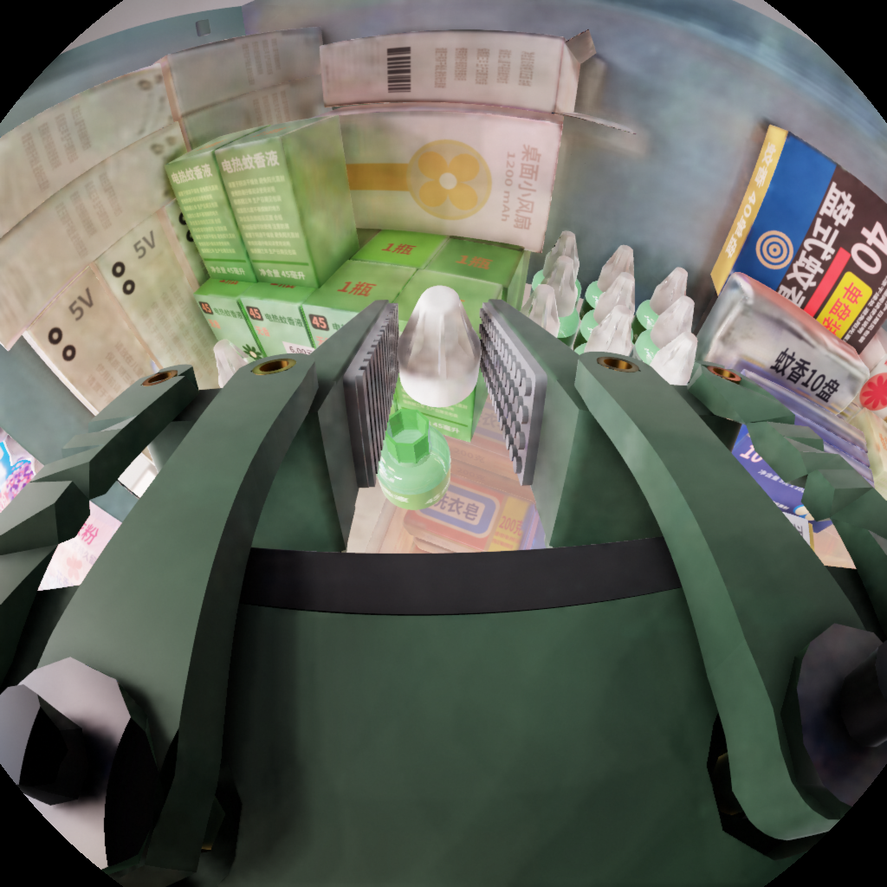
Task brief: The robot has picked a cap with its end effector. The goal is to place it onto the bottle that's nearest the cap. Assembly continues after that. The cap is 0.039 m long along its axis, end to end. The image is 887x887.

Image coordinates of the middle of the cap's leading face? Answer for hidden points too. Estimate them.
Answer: (438, 372)
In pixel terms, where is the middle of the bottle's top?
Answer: (406, 426)
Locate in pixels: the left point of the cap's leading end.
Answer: (399, 375)
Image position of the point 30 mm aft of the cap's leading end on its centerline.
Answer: (439, 318)
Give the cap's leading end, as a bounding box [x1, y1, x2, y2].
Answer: [399, 339, 477, 407]
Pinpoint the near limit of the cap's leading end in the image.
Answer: (443, 407)
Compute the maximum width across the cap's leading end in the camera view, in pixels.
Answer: 78 px
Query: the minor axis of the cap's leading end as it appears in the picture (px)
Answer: 67 px
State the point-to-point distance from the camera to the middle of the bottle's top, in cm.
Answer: 17.2 cm
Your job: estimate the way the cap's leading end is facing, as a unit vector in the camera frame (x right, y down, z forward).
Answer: [-0.02, 0.32, 0.95]
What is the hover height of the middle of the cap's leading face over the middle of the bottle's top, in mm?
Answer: 45 mm
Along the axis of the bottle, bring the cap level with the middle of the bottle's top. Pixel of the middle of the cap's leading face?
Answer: (440, 441)
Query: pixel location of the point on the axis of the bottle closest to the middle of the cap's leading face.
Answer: (395, 356)
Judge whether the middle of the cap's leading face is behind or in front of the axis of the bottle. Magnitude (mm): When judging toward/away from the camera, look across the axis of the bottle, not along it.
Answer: in front, 10 mm
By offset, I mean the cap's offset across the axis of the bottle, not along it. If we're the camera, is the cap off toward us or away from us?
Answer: toward us
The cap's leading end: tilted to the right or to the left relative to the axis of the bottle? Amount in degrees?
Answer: 0 deg
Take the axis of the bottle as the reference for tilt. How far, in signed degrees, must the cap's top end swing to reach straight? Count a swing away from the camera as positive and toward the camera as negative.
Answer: +13°
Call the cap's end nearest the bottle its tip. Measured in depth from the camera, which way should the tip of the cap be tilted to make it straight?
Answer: Toward the camera
